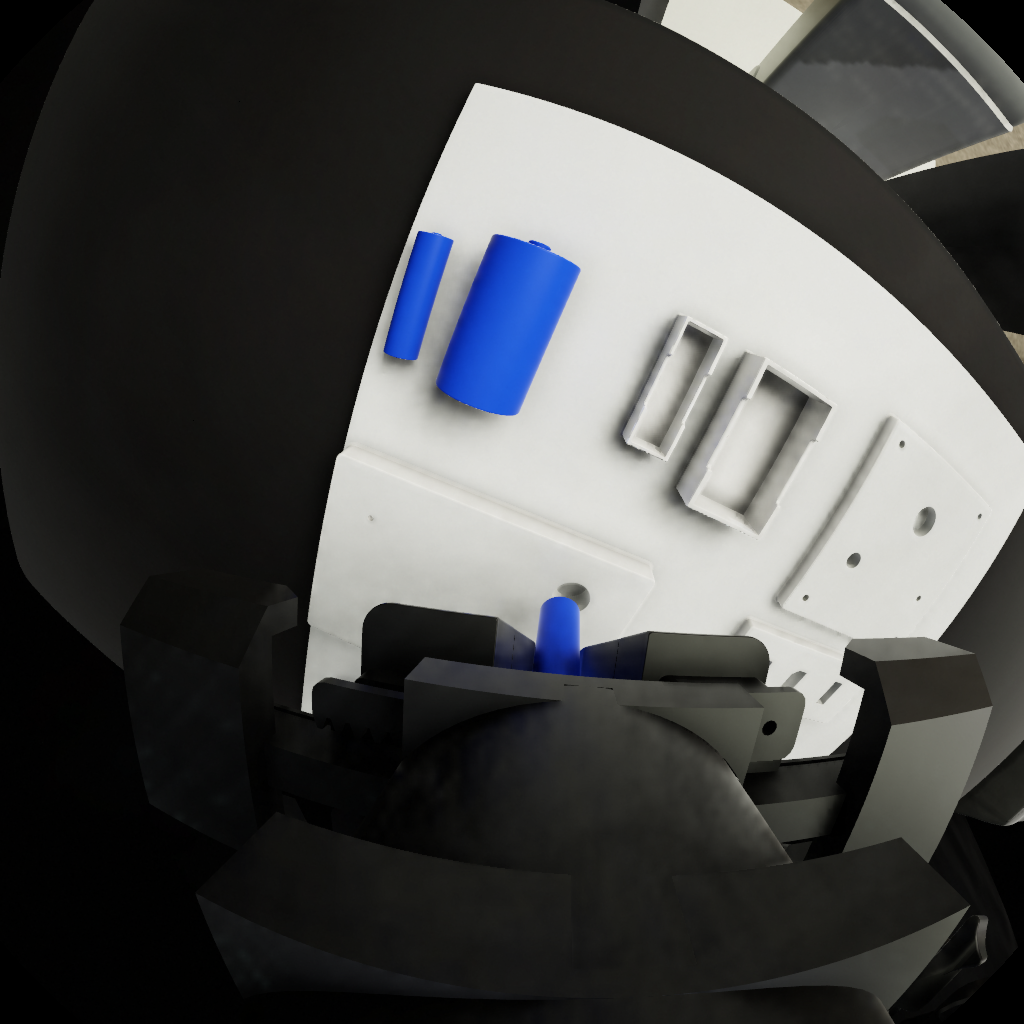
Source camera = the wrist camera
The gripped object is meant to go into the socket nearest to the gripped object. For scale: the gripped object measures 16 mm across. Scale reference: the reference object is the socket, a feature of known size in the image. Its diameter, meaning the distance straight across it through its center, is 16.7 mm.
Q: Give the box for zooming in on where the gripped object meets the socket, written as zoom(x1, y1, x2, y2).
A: zoom(440, 520, 630, 710)
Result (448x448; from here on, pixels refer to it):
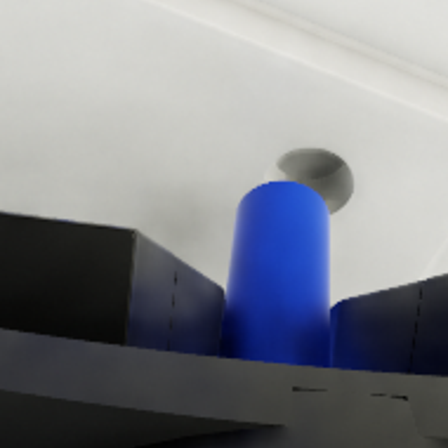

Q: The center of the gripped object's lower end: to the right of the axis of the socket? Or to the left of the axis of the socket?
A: left

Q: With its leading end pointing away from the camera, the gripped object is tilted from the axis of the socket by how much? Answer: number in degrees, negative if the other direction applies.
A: +2

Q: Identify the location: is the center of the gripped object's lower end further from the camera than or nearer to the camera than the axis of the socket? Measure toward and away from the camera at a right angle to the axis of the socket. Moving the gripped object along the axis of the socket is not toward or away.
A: nearer

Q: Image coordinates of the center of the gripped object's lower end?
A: (282, 218)

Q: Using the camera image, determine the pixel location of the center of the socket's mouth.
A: (309, 185)

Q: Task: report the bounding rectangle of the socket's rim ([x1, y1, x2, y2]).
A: [265, 148, 353, 219]

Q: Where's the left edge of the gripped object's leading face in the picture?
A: (235, 217)

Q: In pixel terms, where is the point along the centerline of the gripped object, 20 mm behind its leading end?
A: (278, 291)

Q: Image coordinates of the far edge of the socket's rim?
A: (308, 220)

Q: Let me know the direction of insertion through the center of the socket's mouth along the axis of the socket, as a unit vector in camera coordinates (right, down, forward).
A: [0.11, -0.42, 0.90]

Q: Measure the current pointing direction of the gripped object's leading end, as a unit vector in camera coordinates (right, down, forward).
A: [0.12, -0.38, 0.92]

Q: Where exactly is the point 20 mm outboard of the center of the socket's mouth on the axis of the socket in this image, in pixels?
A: (309, 250)

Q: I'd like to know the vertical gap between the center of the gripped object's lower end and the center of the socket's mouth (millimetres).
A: 22 mm

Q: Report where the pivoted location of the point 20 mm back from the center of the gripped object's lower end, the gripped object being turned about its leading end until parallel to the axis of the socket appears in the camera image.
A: (279, 295)
